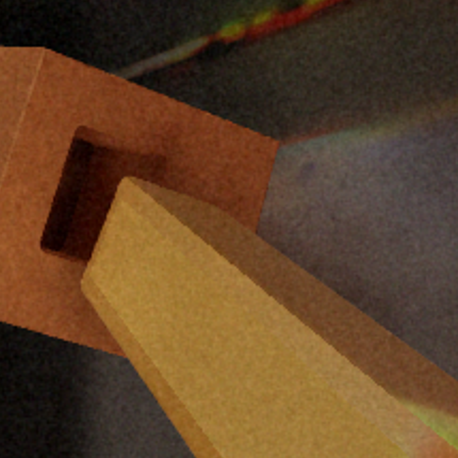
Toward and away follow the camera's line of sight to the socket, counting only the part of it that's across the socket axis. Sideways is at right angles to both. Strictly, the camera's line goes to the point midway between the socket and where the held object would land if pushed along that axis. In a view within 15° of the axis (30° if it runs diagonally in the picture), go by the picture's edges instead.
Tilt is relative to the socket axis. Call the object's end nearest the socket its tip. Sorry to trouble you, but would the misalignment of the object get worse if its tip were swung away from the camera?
Yes
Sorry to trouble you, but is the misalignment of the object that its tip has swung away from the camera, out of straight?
Yes
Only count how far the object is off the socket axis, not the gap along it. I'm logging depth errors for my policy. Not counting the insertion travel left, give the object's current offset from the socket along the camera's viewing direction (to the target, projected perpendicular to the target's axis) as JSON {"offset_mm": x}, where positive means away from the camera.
{"offset_mm": 5.4}
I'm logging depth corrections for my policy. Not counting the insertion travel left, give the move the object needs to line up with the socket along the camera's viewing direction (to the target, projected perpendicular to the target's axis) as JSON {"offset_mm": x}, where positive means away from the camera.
{"offset_mm": -5.4}
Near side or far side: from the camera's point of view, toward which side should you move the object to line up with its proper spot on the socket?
Near side
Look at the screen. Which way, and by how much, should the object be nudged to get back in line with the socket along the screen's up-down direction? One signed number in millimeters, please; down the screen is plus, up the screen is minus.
-6.0 mm
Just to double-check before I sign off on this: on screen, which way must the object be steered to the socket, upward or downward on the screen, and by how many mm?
Upward, 6.0 mm
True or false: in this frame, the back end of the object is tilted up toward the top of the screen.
False
